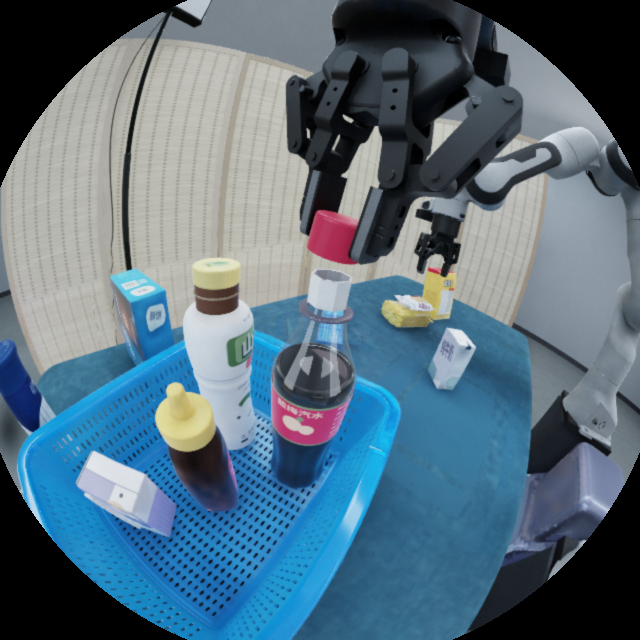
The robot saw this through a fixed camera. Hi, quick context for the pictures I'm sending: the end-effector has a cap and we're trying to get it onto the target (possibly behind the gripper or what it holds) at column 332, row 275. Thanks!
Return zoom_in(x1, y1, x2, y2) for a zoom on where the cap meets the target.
zoom_in(270, 200, 390, 320)
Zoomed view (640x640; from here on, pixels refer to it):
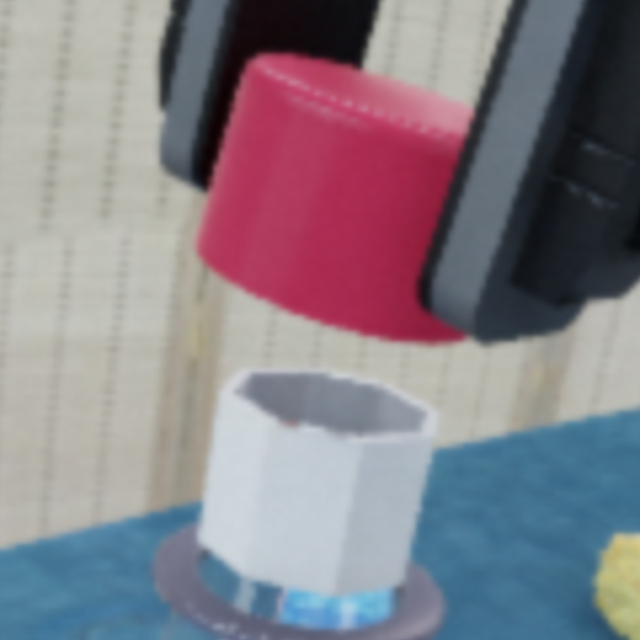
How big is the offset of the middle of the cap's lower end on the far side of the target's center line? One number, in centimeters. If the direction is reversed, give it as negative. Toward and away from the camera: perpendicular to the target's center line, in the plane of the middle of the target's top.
-0.30
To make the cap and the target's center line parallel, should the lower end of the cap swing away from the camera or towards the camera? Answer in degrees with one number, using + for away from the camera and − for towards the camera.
-5
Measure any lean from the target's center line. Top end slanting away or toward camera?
toward
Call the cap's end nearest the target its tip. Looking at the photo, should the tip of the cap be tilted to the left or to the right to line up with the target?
To the right.
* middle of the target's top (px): [333, 401]
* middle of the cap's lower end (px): [336, 280]
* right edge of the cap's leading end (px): [474, 324]
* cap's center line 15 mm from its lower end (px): [380, 145]
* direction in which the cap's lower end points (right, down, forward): [-0.27, 0.79, 0.54]
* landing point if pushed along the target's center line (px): [314, 406]
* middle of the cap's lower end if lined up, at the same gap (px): [355, 277]
